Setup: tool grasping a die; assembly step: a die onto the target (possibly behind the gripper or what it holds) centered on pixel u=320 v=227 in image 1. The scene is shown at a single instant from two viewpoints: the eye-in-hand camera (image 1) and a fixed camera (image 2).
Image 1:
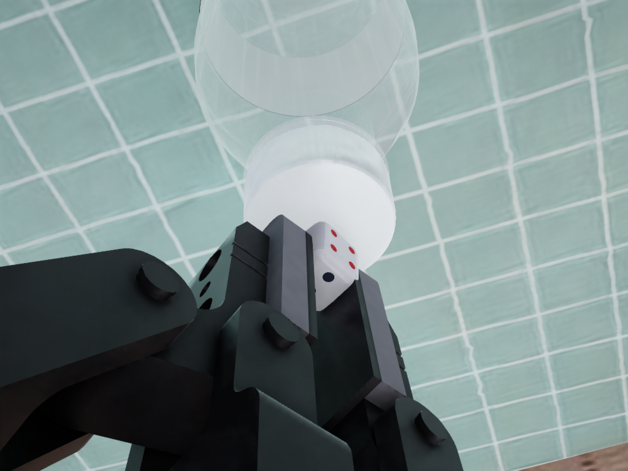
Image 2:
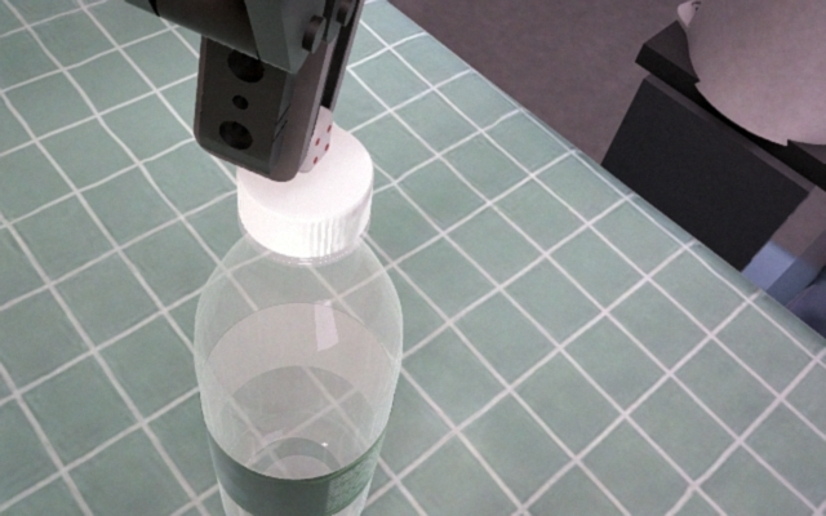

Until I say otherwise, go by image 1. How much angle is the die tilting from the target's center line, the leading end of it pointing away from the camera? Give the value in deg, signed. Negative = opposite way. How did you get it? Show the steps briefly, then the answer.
If it were straight, the die would be seen about 37° from end-on
It's seen about 33° from end-on
Its rear end leans 37 - 33 = 4° nearer to the camera, so its leading end points further from the camera
So: 4

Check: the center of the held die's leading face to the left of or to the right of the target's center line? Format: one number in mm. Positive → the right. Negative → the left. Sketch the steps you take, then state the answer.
Leading end at [320, 249], target at [320, 227]
Gap along the axis ≈ 3.9 mm
Pushed straight on, it lands at [319, 237]
Its miss has a component of 1.5 px to the left
Scale that way ≈ 5.1 px/mm
Offset = 1.5 / 5.1 = 0.3 mm
So: -0.3

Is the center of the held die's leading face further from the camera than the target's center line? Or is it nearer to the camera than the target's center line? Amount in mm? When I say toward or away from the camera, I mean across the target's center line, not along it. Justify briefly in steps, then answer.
Image 1: leading end at [320, 249], target at [320, 227]
Image 2: leading end at [296, 154], target at [306, 165]
Let g be the gap along the axis, d the offset away from image 1's camera, and s the offset to the right in image 1
s ≈ -0.3 mm
In image 1 it looks 4.2 mm out along the axis: 0.58 g + 0.81 d = 4.2
In image 2 it looks 2.2 mm out along the axis: 0.67 g - 0.3 d - 0.68 s = 2.2
Solving: g = 4.0 mm, d = 2.3 mm
So: Further, 2.3 mm
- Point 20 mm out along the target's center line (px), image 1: [326, 295]
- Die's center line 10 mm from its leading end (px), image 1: [319, 279]
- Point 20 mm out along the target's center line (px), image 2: [308, 97]
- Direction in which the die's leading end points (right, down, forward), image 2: [-0.18, 0.65, 0.74]
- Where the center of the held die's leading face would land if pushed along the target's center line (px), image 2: [296, 166]

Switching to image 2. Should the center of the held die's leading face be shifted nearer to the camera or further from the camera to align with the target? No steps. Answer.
Further
